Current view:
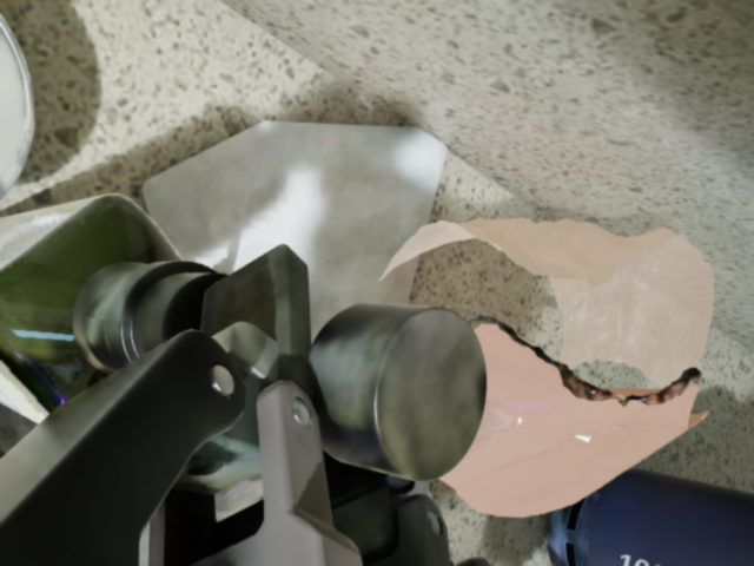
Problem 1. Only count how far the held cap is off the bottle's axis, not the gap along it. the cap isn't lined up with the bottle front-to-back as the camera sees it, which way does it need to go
forward, toward the camera
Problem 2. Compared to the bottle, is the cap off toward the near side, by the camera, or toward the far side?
Toward the far side, 13.8 mm.
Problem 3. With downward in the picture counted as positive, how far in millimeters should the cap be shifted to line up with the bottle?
-5.7 mm
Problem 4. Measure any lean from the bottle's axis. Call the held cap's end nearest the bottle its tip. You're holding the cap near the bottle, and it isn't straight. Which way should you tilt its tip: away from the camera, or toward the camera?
away
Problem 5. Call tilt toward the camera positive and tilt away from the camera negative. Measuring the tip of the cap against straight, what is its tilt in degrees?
+11°
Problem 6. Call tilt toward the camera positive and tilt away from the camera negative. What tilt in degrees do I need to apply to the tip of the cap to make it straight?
-11°
